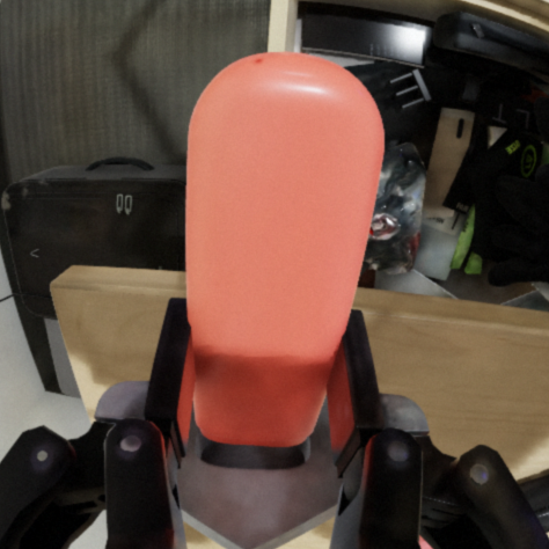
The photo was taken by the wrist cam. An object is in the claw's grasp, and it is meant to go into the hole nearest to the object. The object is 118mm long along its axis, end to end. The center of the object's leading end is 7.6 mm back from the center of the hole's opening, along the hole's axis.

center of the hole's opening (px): (252, 444)
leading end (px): (254, 424)
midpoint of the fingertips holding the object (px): (264, 324)
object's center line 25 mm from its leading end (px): (258, 385)
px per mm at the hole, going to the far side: 2.3
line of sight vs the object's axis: 30 deg
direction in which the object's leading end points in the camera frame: [-0.07, 0.70, 0.72]
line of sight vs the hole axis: 28 deg
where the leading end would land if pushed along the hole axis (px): (254, 435)
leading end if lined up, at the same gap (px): (252, 434)
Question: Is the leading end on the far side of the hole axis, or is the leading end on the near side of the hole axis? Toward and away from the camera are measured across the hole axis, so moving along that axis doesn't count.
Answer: far side
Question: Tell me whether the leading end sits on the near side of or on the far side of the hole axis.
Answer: far side
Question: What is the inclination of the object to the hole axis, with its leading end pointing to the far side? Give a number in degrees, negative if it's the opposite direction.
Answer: +1
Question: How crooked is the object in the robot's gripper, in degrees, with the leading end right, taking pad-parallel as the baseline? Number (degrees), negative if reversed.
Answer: 0
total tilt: 3 deg
